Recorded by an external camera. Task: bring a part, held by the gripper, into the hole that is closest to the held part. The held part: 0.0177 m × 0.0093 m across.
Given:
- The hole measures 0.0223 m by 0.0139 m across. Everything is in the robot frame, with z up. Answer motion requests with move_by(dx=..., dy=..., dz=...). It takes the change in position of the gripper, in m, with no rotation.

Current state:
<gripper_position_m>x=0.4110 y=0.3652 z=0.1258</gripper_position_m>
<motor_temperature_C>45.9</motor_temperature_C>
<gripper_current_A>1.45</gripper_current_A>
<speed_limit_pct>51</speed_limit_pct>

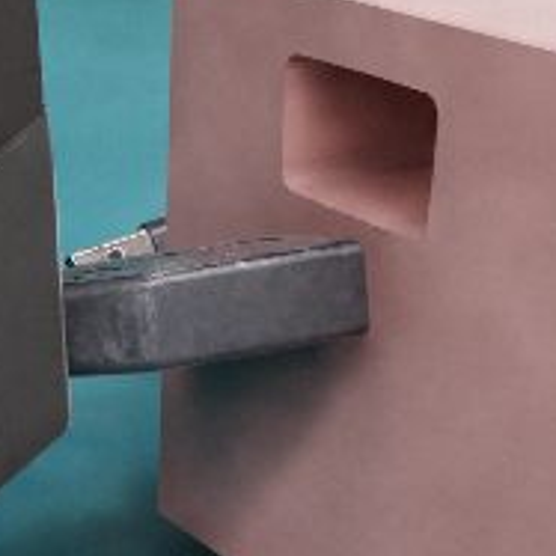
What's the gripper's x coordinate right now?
0.4110 m
